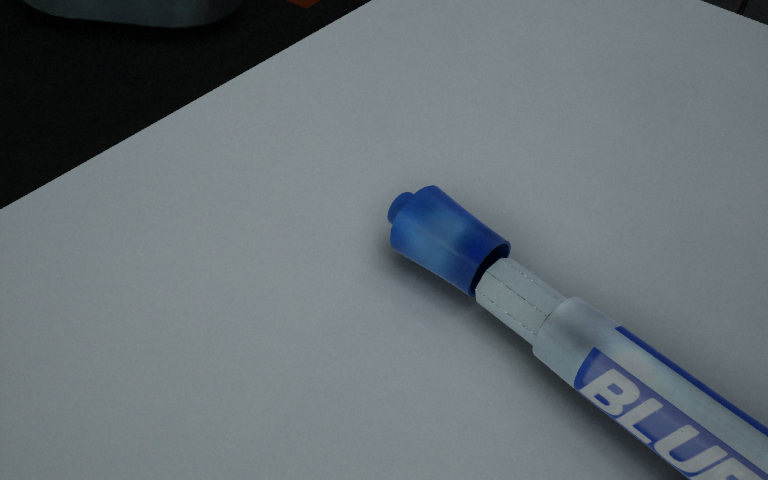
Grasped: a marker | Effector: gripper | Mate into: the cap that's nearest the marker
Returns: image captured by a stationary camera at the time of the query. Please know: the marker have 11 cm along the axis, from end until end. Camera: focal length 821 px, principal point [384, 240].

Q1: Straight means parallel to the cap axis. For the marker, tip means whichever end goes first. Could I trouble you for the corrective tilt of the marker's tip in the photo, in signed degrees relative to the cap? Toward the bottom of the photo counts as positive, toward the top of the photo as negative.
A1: +2°

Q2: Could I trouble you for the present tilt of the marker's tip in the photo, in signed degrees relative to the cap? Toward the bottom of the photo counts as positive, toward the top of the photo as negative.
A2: -2°

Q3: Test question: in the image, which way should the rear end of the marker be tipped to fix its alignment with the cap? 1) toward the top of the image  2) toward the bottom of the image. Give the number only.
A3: 1

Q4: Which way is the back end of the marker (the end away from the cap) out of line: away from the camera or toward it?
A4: Toward it

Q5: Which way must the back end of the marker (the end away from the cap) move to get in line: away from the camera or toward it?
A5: Away from the camera

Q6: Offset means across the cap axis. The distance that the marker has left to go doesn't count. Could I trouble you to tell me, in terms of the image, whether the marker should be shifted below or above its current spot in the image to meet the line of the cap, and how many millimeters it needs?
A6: Above, 1.5 mm
